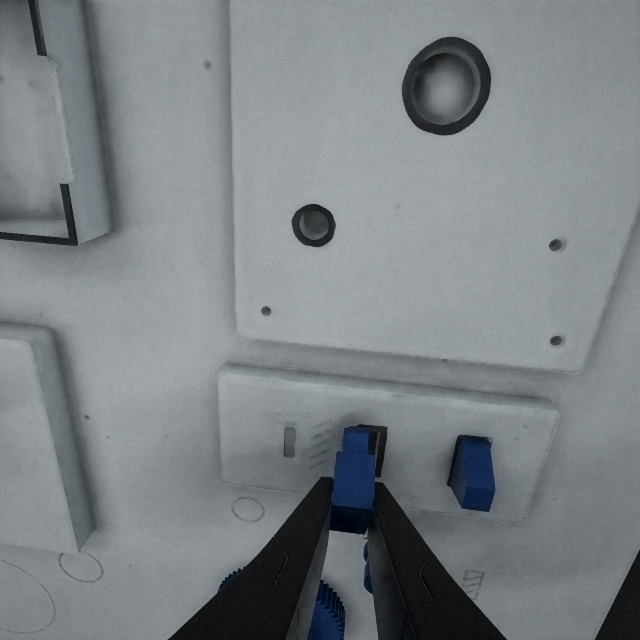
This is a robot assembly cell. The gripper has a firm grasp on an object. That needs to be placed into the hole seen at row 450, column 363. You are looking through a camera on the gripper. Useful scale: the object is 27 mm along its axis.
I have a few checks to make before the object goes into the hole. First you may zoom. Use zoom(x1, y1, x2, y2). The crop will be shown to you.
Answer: zoom(240, 320, 480, 560)
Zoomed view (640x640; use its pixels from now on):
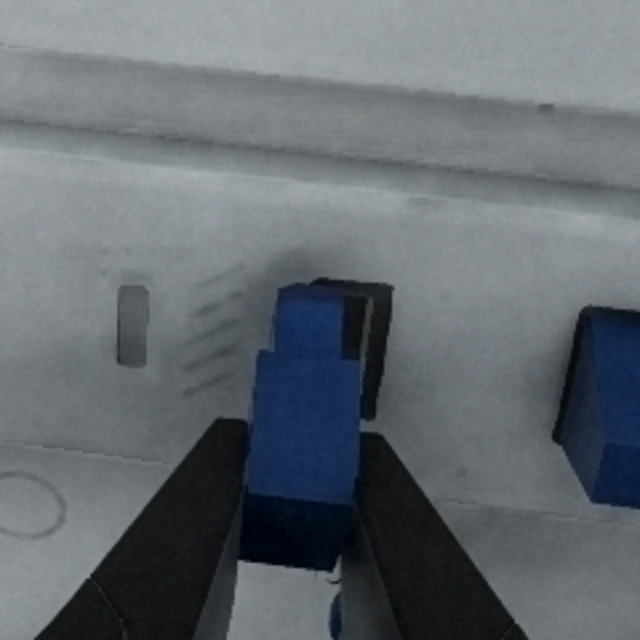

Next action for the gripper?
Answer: Swing the object's back end 23° closer to the camera, pivoting on its leading end. Shift the object 3.7 mm right and 10.5 mm farther from the camera. Then push it straight in.

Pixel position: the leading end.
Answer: (304, 317)

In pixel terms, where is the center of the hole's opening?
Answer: (330, 348)

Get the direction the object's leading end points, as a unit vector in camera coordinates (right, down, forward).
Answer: [0.10, -0.72, 0.68]

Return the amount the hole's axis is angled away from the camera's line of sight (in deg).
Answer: 40°

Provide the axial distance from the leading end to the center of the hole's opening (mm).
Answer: 7.0 mm

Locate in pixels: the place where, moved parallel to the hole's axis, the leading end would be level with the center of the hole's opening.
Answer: (306, 283)

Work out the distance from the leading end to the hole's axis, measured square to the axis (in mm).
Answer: 11.1 mm
